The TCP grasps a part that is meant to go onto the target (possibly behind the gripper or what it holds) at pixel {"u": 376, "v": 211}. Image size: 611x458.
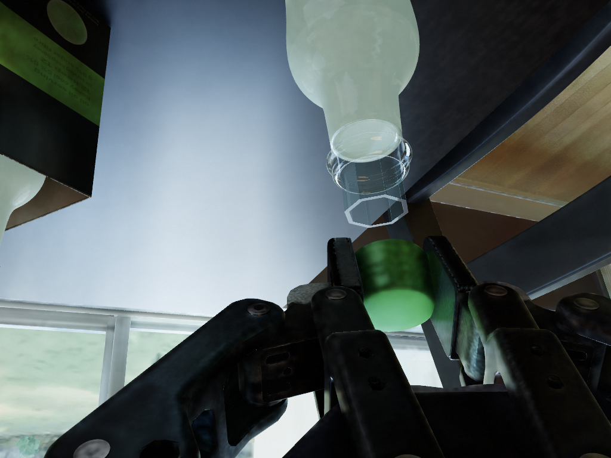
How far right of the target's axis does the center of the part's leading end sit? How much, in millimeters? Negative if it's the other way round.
0.9
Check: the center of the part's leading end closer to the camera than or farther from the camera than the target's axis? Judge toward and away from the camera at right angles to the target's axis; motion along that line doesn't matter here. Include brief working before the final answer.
Leading end at (387, 263), target at (376, 211)
Gap along the axis ≈ 13.6 mm
Pushed straight on, it lands at (381, 226)
Its miss has a component of 14.7 px farther from the camera
Scale that way ≈ 1.49 px/mm
Offset = 14.7 / 1.49 = 9.9 mm
=> Farther
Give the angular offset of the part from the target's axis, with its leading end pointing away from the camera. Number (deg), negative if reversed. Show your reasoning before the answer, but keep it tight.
If it were straight, the part would be seen about 66° from end-on
It's seen about 52° from end-on
Its back end leans 66 - 52 = 14° closer to the camera, so its leading end points farther from the camera
=> 14
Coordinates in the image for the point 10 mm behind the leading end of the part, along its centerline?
(391, 289)
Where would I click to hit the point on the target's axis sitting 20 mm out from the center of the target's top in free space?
(385, 270)
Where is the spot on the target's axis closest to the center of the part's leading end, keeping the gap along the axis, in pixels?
(382, 251)
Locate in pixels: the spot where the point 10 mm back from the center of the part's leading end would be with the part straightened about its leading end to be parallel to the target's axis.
(391, 293)
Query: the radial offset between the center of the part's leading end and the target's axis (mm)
9.8
